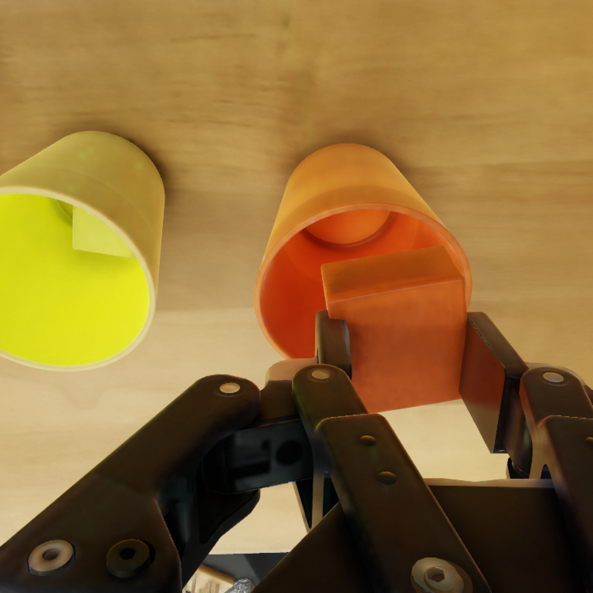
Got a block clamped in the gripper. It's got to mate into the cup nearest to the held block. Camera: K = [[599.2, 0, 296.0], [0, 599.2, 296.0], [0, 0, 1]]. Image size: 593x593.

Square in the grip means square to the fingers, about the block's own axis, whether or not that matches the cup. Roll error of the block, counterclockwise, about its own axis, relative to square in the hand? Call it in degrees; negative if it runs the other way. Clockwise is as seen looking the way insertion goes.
10
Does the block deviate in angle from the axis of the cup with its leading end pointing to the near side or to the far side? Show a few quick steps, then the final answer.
Leading end at [388, 308]
20 mm back along its center line: [398, 337]
If it were straight, that would be at [397, 350]
The difference has a component of 11.6 px to the near side
At about 2.74 px/mm, that's 11.6 / 2.74 = 4.2 mm
Its tail end leans asin(4.2 / 20) = 12° that way, so its leading end points to the far side
Answer: far side
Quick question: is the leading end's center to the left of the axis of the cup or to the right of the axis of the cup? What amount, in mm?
right, 7.7 mm
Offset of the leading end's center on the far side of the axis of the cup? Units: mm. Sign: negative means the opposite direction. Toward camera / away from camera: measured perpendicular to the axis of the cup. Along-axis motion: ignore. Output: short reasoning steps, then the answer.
Leading end at [388, 308], cup at [362, 301]
Gap along the axis ≈ 24.1 mm
Pushed straight in, it lands at [378, 267]
Its miss has a component of 29.9 px to the near side
Scale that way ≈ 2.37 px/mm
Offset = 29.9 / 2.37 = 12.6 mm
Answer: -12.6
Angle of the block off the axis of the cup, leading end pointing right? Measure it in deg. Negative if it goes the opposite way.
-2
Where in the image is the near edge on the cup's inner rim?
[343, 211]
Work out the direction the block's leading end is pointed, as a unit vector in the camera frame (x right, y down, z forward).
[0.00, -0.38, 0.93]
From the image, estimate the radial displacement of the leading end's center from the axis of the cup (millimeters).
14.8 mm
